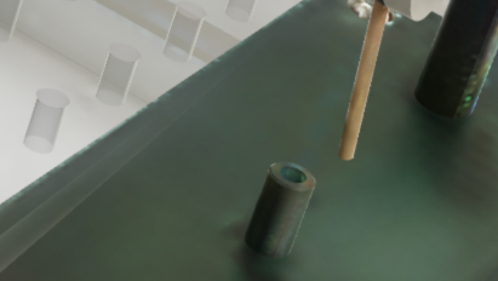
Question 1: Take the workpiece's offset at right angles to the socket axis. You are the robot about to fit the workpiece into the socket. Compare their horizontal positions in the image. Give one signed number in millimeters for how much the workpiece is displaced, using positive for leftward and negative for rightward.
-6.8 mm

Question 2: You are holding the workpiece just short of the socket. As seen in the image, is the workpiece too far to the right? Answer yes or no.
Yes

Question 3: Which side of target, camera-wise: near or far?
Near.

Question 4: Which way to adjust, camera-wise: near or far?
Far.

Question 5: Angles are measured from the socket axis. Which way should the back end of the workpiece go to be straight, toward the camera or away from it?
Toward the camera, by 3.1°.

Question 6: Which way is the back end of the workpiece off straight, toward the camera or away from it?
Away from the camera, by 3.1°.

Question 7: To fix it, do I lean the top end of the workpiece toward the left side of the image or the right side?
Right side

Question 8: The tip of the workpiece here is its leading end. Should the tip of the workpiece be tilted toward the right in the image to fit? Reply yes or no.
no
